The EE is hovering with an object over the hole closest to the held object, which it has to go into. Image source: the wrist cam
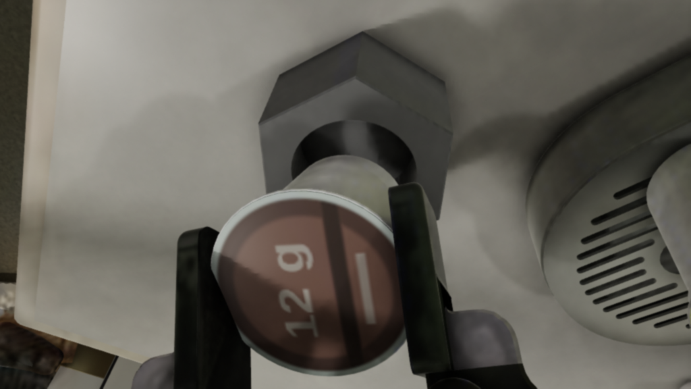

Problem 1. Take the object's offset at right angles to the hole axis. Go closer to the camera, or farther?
Closer.
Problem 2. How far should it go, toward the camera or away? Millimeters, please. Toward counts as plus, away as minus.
+5.8 mm
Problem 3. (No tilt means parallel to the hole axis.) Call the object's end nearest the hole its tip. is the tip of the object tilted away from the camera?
yes
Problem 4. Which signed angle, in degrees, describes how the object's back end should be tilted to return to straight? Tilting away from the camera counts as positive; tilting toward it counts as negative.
+15°
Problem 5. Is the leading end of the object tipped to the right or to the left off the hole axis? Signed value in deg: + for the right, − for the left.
+8
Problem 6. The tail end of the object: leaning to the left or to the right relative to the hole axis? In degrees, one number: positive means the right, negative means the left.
-8
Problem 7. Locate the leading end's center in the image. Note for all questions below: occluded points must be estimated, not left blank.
[348, 210]
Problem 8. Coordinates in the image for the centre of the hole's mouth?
[353, 175]
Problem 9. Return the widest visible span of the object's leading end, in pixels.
118 px
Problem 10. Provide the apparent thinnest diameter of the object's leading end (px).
106 px
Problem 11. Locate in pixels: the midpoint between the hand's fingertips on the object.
[306, 215]
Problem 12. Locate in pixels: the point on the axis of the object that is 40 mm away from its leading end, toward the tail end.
[317, 277]
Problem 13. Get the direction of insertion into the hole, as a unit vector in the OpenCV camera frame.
[0.08, -0.61, 0.78]
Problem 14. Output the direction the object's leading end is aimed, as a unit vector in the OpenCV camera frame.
[0.18, -0.37, 0.91]
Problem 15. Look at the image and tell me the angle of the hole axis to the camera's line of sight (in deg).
36 degrees
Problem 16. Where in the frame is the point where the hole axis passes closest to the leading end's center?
[351, 195]
